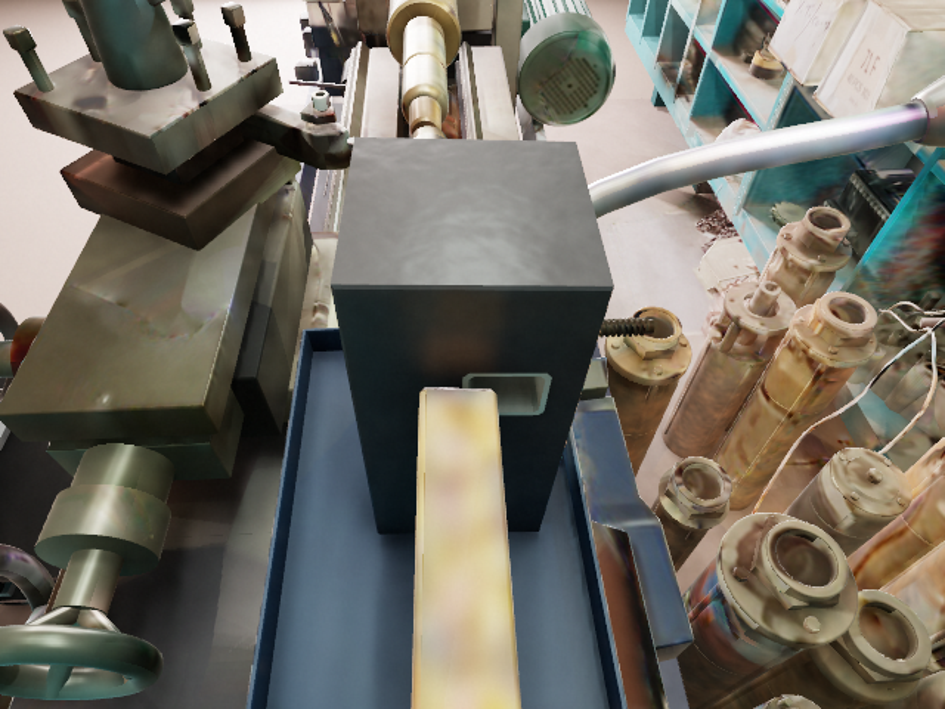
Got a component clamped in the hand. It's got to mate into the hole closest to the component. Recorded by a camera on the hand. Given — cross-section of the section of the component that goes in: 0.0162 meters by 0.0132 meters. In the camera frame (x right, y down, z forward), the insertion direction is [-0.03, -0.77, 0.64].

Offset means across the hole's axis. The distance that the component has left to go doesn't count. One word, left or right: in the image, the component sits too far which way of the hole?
left
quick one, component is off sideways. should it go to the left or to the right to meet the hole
to the right
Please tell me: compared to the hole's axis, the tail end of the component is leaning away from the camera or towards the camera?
Away
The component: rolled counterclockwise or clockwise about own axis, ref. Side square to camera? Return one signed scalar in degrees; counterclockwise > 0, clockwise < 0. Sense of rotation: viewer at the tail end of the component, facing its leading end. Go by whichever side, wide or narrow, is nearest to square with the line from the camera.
-5
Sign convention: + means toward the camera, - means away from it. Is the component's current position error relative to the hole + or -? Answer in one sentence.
The error is +.
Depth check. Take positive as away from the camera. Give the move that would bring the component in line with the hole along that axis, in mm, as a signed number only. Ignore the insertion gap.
+8.7
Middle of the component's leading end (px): [456, 400]
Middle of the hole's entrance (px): [505, 395]
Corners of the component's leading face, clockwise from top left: [420, 384], [497, 386], [489, 416], [418, 414]
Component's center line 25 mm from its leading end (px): [458, 517]
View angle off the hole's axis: 54°
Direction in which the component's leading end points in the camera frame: [-0.03, -0.84, 0.54]
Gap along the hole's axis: 7.0 mm
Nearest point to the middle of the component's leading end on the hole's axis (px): [507, 421]
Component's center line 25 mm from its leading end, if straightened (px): [458, 511]
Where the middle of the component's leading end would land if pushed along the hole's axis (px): [455, 374]
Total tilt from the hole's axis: 7°
